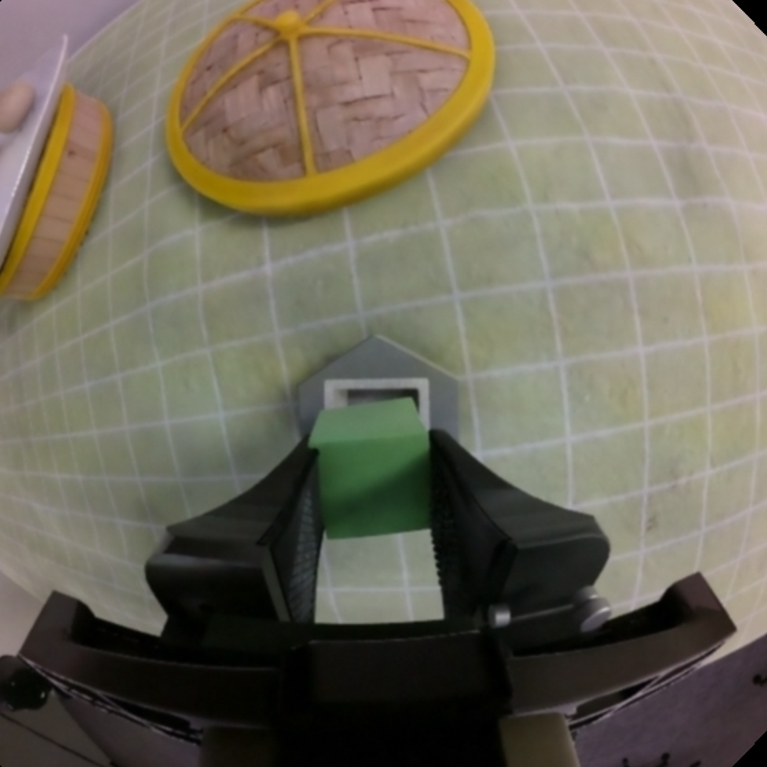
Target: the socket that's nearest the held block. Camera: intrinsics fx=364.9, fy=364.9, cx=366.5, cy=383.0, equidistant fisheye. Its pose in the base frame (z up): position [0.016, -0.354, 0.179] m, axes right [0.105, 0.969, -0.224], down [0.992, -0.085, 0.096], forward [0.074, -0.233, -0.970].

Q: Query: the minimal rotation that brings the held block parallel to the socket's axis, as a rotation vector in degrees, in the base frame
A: [13, -9, 0]
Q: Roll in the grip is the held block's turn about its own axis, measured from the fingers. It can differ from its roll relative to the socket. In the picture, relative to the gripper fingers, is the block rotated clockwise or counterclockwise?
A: It's rotated counterclockwise.
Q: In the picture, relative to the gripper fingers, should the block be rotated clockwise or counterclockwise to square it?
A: It should be rotated clockwise.
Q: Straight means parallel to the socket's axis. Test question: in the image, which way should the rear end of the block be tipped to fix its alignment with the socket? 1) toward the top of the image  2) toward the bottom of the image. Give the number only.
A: 1
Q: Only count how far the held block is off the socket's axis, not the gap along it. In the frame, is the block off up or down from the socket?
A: down
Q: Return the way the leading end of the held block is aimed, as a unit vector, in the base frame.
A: [-0.16, -0.22, -0.96]
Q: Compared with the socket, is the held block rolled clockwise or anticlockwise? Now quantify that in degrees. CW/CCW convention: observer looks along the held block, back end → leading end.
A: 5 degrees anticlockwise
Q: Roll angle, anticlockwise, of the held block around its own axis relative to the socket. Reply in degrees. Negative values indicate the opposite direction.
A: 5
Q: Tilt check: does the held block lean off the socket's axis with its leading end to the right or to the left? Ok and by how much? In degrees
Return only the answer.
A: 14 degrees left
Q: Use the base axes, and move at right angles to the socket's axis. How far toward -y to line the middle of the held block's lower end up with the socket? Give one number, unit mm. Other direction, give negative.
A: 1
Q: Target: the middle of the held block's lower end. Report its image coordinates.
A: (371, 445)
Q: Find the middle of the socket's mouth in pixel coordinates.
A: (376, 430)
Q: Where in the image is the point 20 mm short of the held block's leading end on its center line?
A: (373, 468)
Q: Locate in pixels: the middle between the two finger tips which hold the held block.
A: (371, 454)
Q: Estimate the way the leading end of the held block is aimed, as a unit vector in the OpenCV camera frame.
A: [-0.02, -0.23, 0.97]
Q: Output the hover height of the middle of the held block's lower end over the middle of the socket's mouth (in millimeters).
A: 16
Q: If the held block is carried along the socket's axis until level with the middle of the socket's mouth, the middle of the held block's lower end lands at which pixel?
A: (379, 435)
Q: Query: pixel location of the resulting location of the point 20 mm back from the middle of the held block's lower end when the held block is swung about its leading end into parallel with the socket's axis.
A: (358, 460)
